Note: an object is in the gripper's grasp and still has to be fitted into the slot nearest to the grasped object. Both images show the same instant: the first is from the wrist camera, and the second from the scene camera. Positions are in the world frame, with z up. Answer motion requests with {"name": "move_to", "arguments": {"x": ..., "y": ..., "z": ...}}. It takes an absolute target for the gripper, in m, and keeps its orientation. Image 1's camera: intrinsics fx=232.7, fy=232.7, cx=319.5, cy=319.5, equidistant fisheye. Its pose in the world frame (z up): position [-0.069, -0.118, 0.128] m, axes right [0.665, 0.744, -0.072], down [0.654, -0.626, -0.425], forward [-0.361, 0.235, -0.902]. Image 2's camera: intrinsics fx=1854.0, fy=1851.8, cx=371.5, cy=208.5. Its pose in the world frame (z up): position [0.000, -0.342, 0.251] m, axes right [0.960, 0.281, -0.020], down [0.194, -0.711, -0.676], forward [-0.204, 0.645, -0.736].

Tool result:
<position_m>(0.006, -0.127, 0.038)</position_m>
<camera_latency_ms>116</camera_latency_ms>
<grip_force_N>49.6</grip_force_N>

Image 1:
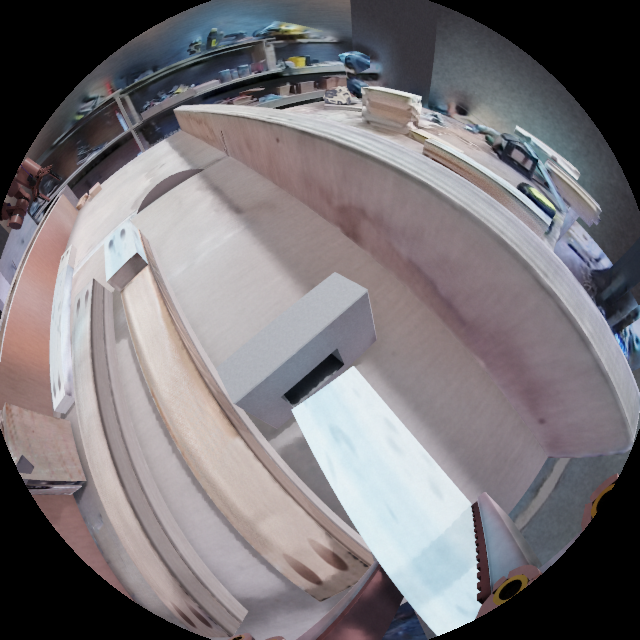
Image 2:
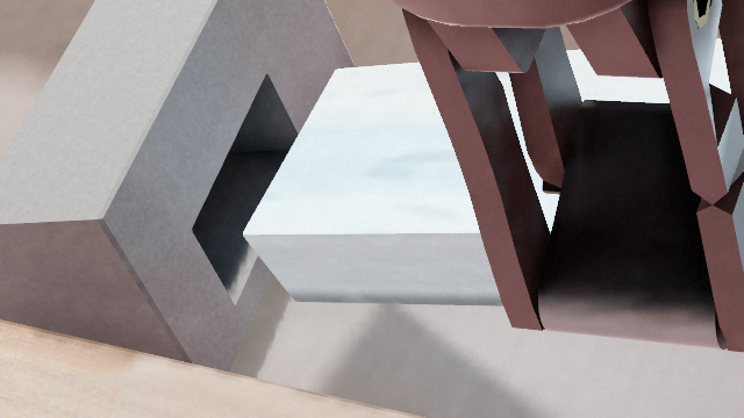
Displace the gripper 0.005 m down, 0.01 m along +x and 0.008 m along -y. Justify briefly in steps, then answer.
Now at (0.006, -0.127, 0.038)
Move by (0.010, -0.008, -0.005)
x: 0.006 + 0.010 = 0.016
y: -0.127 - 0.008 = -0.135
z: 0.038 - 0.005 = 0.033
Answer: {"name": "move_to", "arguments": {"x": 0.016, "y": -0.135, "z": 0.033}}

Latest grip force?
49.6 N
